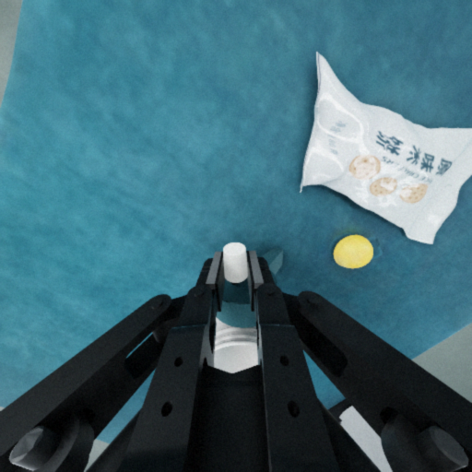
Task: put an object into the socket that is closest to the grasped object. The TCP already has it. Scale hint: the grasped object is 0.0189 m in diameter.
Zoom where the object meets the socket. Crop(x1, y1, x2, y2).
crop(160, 200, 300, 340)
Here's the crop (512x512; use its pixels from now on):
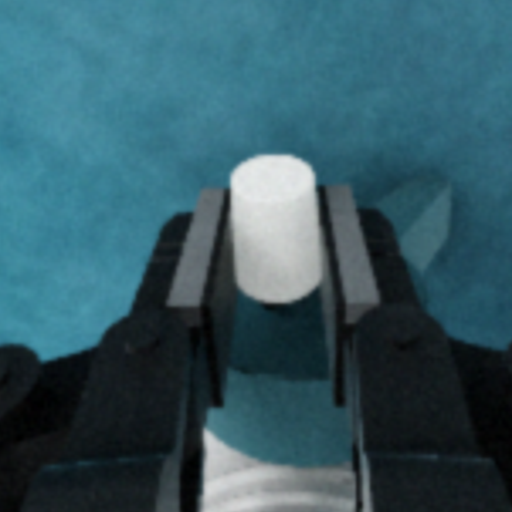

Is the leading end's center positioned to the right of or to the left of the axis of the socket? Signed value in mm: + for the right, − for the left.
-5.2

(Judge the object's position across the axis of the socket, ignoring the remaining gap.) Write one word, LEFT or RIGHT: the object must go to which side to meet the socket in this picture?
RIGHT

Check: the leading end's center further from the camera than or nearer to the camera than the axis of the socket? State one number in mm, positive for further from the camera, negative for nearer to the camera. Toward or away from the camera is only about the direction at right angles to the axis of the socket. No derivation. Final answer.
-15.8

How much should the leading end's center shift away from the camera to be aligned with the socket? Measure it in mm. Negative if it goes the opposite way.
15.8

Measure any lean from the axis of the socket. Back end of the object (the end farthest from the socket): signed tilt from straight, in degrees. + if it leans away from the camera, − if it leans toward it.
-13.4°

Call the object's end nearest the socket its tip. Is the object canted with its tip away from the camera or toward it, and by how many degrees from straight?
Tip away from the camera, 13.4°

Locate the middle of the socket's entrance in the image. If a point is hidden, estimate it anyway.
(302, 286)

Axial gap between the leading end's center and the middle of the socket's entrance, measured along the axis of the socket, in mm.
15.1 mm

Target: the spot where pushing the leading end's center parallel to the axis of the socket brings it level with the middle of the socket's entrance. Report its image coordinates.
(282, 328)

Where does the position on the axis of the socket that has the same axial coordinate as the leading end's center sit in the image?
(299, 232)

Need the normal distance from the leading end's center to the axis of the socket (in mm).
16.6
